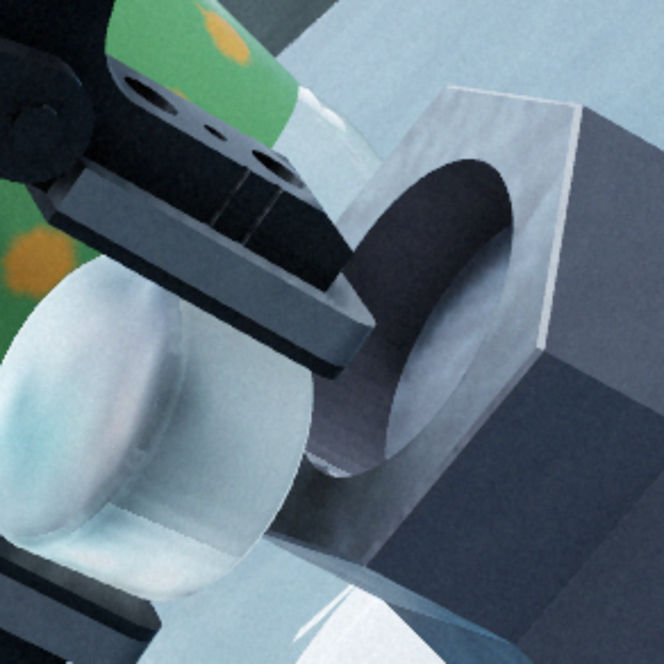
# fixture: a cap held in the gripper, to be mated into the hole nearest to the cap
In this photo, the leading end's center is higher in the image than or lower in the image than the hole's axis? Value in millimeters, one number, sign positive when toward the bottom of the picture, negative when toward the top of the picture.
21.5
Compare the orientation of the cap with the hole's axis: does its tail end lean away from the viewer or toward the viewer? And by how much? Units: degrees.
8° toward
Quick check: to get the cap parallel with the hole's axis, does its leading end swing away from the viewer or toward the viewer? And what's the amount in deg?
8° toward
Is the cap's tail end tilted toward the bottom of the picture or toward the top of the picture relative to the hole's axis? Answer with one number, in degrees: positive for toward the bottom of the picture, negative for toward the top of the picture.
1
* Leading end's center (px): [215, 457]
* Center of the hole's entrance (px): [403, 316]
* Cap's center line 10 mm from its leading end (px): [139, 420]
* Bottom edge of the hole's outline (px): [320, 473]
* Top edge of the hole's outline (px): [486, 160]
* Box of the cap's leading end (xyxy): [114, 311, 320, 604]
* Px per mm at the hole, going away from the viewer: 4.4
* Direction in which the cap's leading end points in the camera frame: [0.76, 0.39, 0.51]
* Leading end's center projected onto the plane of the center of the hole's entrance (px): [311, 507]
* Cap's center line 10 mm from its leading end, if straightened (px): [135, 415]
